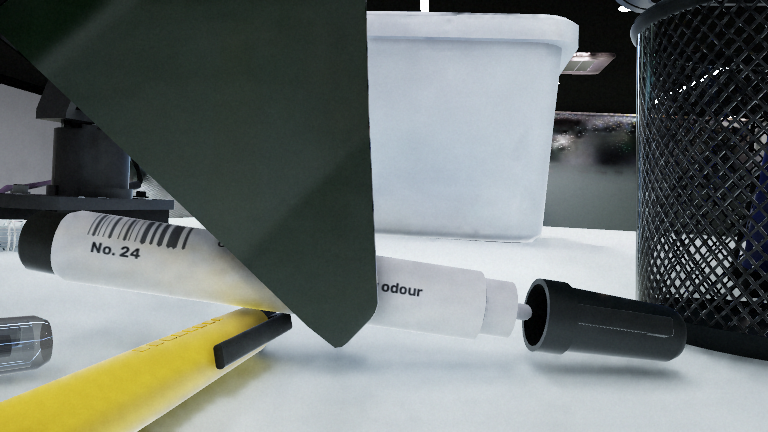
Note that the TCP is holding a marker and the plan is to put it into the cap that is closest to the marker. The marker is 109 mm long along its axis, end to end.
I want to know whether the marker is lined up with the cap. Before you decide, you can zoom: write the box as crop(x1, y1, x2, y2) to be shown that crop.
crop(320, 162, 590, 432)
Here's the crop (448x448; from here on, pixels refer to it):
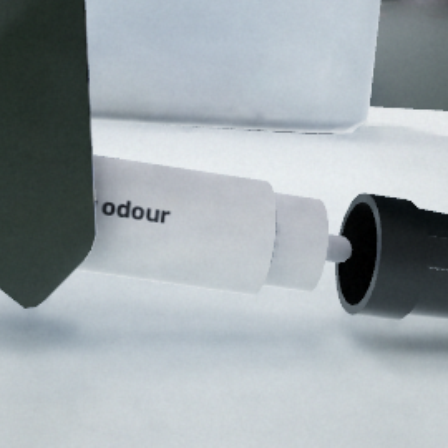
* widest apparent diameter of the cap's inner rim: 104 px
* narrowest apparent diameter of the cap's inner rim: 38 px
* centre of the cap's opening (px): [357, 253]
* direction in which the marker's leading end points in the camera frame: [0.98, 0.16, 0.10]
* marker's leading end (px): [351, 251]
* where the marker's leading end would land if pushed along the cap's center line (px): [355, 251]
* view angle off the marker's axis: 69°
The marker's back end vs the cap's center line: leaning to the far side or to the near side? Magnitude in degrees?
1° to the near side
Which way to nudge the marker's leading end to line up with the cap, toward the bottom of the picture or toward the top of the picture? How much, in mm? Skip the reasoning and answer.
0.2 mm down
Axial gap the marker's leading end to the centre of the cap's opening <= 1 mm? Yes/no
yes
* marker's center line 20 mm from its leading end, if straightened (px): [208, 229]
